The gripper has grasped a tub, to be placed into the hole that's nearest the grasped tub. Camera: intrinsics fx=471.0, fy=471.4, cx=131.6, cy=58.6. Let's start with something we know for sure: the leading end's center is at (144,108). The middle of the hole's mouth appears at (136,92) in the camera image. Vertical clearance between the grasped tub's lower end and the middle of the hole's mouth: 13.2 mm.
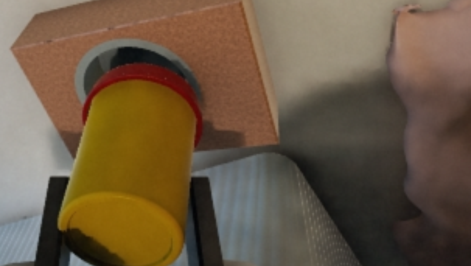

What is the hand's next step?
Tilt the tub's rear end 3 degrees left and 3 degrees away from the camera, pivoting on its leading end. Move the tub 4.9 mm left and 5.4 mm away from the camera. Then push it straight in.
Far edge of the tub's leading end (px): (132,146)
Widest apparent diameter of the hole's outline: 110 px
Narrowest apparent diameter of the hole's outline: 82 px
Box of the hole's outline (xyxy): [83, 46, 190, 132]
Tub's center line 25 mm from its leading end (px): (135,155)
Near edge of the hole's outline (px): (148,49)
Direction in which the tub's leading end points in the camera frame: [0.15, -0.55, 0.82]
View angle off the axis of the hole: 42 degrees
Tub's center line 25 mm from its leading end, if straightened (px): (130,157)
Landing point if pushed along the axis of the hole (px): (150,86)
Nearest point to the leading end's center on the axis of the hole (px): (129,114)
